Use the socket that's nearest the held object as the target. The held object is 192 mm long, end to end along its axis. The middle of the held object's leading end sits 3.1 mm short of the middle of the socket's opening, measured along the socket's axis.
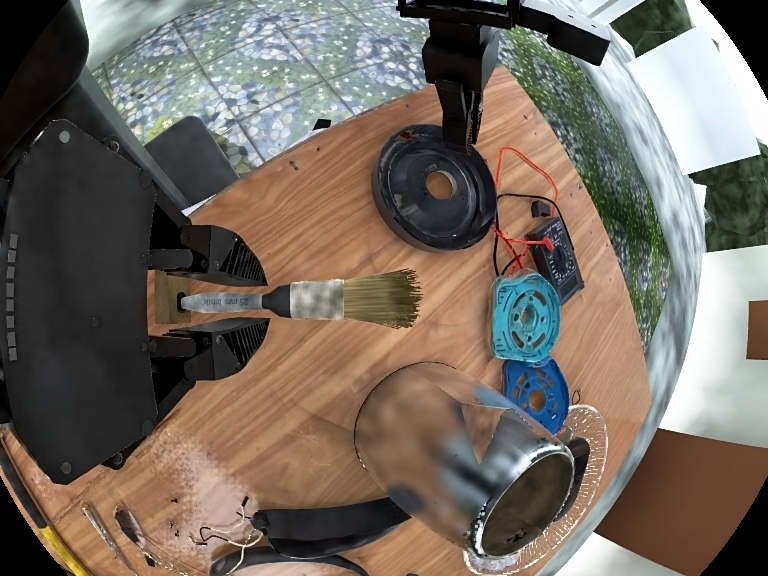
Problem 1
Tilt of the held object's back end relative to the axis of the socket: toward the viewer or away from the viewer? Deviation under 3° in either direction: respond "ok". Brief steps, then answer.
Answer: Leading end at [183, 303]
50 mm back along its center line: [220, 302]
If it were straight, that would be at [225, 301]
The difference has a component of 4.9 px toward the viewer
At about 0.9 px/mm, that's 4.9 / 0.9 = 5.4 mm
Its back end leans asin(5.4 / 50) = 6° that way, so its leading end points away from the viewer
=> Toward
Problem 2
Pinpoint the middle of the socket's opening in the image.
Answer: [181, 302]
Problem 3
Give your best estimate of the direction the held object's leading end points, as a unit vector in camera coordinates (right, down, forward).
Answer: [-0.95, 0.04, 0.31]
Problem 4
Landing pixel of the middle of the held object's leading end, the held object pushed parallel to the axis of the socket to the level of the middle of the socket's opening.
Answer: [181, 303]
